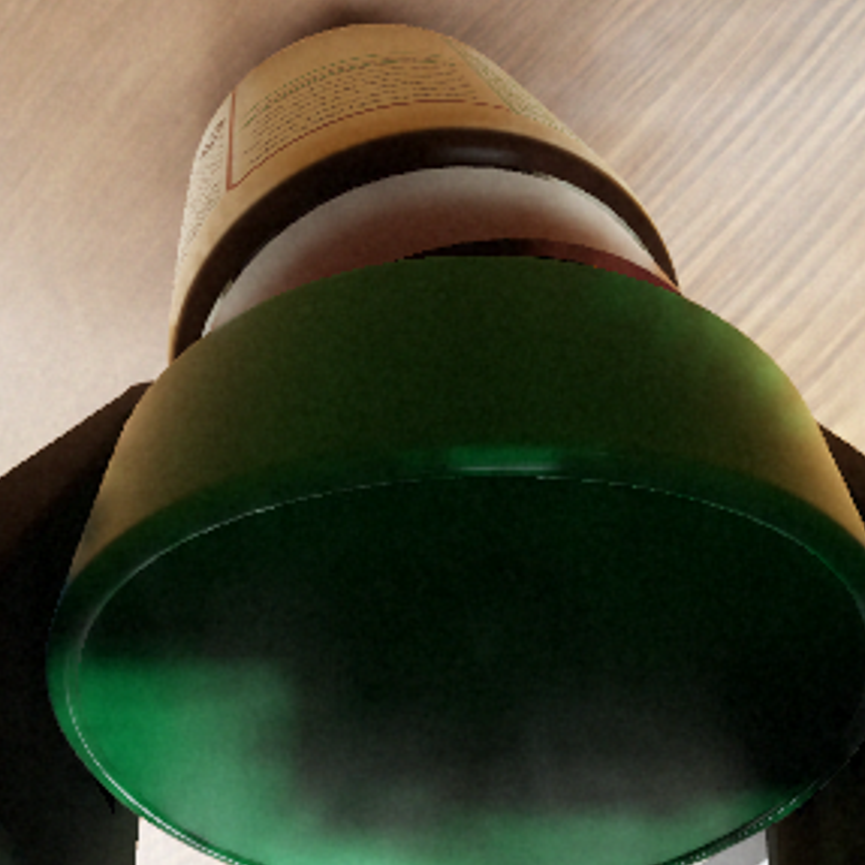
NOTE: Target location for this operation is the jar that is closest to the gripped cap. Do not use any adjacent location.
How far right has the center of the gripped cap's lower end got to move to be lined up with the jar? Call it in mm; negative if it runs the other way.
3.6
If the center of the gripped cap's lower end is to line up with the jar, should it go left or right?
Right
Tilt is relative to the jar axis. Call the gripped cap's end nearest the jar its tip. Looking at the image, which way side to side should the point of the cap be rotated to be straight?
Left
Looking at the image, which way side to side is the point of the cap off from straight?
Right
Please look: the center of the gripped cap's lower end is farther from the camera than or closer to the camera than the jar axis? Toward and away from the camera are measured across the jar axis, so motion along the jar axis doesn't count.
Closer
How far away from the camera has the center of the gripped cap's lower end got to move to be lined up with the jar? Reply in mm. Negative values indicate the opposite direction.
3.5
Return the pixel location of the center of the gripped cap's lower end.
(470, 574)
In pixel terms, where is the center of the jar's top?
(479, 489)
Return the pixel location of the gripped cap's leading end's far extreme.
(538, 749)
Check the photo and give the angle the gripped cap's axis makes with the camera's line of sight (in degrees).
48
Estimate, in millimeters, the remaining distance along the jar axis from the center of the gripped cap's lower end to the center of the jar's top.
14.2 mm
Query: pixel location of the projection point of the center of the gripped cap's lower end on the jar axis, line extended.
(515, 584)
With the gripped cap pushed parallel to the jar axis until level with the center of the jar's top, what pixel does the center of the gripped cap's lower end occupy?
(438, 477)
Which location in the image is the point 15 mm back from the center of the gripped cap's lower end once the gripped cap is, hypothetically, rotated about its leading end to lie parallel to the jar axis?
(513, 700)
